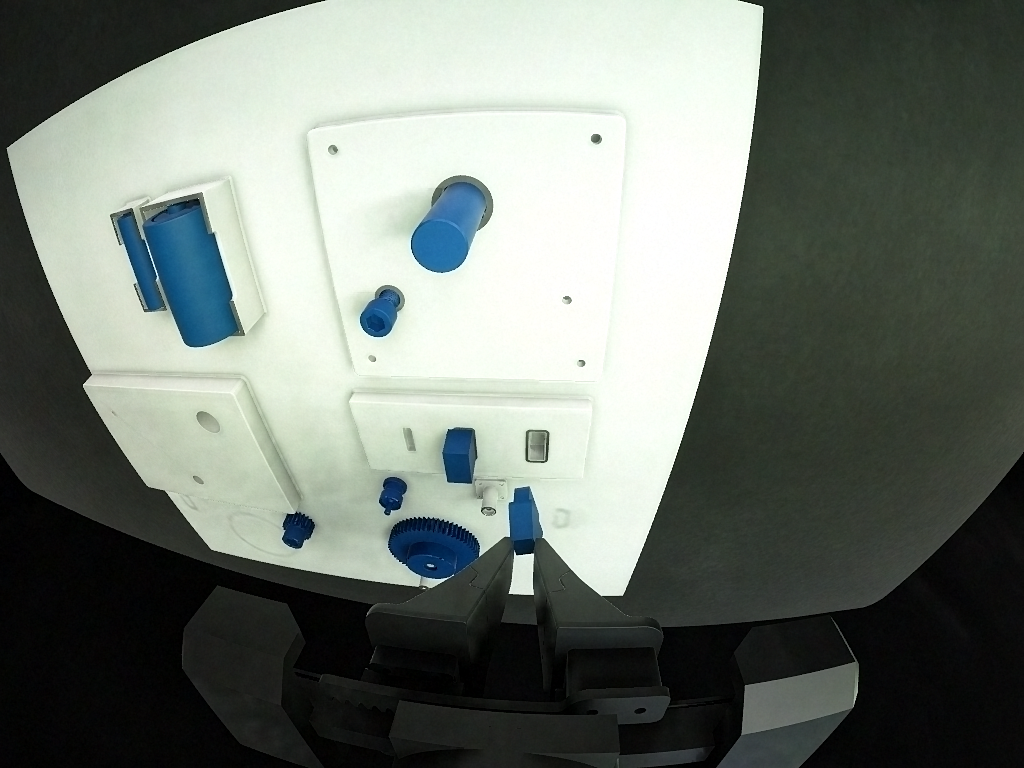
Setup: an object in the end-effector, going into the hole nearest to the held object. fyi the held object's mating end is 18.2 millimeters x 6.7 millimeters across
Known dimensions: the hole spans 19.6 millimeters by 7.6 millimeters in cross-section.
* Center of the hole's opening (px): [537, 446]
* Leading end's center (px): [527, 501]
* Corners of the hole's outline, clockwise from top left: [529, 432], [545, 432], [544, 460], [529, 460]
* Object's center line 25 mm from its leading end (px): [524, 545]
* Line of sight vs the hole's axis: 46°
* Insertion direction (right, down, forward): [0.06, -0.62, 0.78]
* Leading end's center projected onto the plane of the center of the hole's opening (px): [529, 446]
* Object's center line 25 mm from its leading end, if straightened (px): [524, 550]
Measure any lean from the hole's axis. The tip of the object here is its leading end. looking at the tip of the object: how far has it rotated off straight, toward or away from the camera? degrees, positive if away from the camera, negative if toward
+8°
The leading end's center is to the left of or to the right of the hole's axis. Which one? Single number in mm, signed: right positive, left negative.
-3.6
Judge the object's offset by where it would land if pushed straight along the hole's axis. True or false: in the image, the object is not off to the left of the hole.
False
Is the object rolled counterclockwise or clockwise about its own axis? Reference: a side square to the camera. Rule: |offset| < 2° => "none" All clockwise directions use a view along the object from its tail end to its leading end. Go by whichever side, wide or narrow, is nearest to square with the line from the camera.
Counterclockwise
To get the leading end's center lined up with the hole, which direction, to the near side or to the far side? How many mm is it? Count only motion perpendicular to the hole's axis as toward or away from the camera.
Near side, 0.2 mm
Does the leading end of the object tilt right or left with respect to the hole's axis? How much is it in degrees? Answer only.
0°
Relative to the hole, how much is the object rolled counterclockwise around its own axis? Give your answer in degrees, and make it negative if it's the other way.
15
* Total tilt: 8°
